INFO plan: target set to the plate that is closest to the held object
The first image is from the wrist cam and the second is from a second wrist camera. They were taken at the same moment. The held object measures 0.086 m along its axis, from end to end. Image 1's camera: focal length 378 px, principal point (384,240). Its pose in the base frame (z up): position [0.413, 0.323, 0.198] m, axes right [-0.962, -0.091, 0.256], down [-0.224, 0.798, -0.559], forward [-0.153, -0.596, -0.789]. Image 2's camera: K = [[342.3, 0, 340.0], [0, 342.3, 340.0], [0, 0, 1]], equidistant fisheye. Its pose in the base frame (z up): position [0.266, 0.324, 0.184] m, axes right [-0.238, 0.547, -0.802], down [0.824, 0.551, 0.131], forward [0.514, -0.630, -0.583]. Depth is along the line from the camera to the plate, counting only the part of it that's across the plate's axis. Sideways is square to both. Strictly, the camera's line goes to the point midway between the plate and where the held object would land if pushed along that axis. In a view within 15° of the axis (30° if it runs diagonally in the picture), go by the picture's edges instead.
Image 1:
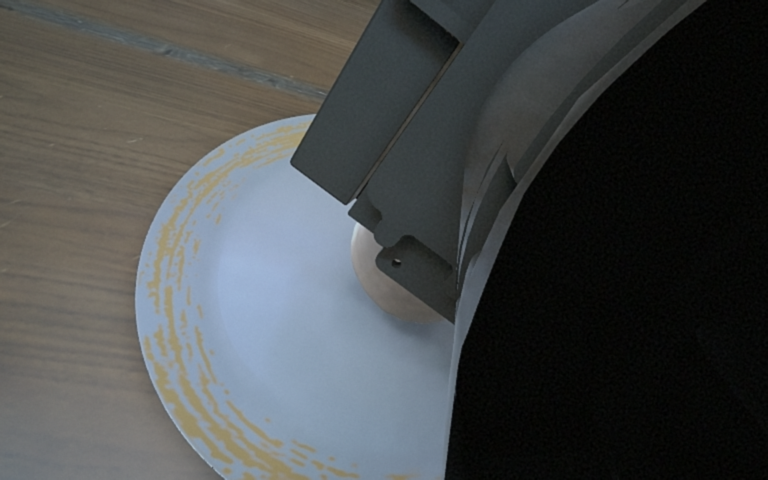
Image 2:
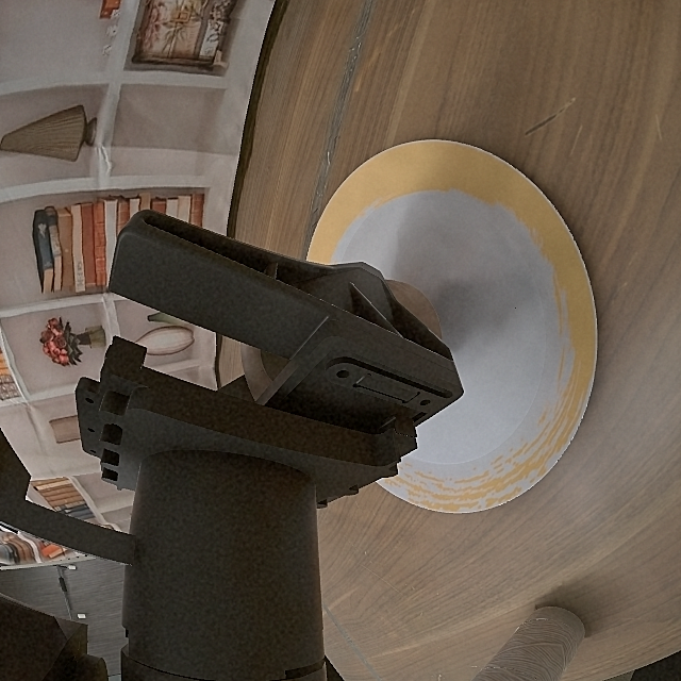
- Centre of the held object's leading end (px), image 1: (412,258)
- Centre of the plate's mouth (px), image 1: (393,259)
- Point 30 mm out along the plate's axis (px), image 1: (409,229)
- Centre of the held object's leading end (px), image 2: (391,338)
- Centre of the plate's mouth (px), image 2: (398,334)
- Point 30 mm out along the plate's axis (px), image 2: (365,340)
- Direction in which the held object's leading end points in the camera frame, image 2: [0.68, -0.07, 0.73]
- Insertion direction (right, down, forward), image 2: [0.80, -0.13, 0.58]
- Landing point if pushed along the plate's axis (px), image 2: (411,335)
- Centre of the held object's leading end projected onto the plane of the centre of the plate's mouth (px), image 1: (402,275)

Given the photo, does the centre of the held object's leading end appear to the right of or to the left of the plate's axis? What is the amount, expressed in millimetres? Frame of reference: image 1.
Right, 9.3 mm

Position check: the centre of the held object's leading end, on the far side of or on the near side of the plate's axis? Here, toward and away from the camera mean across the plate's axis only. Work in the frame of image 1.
Near side

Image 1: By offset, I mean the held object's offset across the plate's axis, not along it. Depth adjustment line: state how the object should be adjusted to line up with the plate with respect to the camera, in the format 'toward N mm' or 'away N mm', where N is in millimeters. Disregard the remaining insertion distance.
away 7.4 mm

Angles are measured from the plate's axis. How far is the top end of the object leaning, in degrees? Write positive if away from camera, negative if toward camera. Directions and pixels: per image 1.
-3°

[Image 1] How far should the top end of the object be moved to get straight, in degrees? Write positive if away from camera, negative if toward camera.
+3°

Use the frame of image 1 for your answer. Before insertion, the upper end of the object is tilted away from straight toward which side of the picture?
Right

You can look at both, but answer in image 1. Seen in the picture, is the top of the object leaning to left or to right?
right
